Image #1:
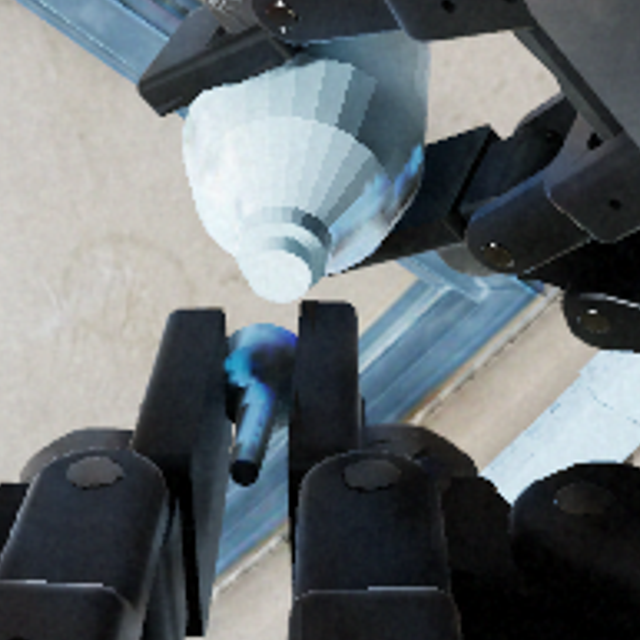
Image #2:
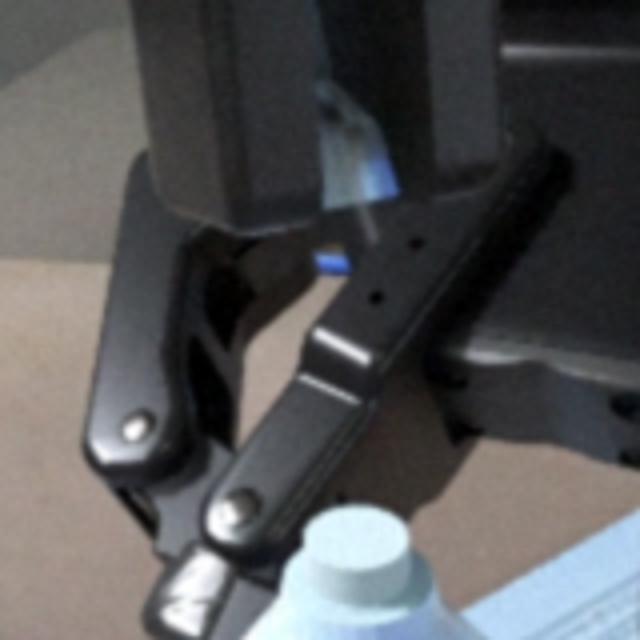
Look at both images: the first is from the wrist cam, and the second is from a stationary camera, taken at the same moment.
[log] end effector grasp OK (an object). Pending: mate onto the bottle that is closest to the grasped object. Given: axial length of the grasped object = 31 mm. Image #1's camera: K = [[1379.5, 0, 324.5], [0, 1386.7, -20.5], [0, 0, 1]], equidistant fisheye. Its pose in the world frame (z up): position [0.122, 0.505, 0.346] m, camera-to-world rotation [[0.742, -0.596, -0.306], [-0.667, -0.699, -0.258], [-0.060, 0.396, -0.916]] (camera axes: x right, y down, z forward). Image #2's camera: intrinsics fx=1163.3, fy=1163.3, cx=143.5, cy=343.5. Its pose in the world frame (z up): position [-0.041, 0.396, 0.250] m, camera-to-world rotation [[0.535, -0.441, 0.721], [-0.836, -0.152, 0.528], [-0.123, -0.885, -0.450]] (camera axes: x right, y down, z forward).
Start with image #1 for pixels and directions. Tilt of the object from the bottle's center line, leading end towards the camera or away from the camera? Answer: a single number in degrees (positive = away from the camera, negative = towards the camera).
+21.9
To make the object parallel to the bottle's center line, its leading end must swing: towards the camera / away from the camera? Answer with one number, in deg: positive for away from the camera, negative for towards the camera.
-21.9
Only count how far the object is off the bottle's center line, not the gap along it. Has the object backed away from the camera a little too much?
No
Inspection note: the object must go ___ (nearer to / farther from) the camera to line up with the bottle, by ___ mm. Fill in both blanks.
Farther from, 6 mm
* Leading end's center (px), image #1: (264, 374)
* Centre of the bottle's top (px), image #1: (279, 276)
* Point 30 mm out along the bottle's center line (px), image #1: (257, 417)
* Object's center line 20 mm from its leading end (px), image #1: (249, 430)
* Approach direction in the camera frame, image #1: [0.06, -0.40, 0.92]
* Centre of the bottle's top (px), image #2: (355, 536)
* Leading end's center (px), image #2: (321, 210)
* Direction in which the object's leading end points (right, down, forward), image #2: [0.20, 0.98, 0.09]
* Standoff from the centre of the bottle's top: 28 mm
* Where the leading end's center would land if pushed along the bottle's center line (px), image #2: (338, 500)
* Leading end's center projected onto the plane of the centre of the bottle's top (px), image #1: (284, 245)
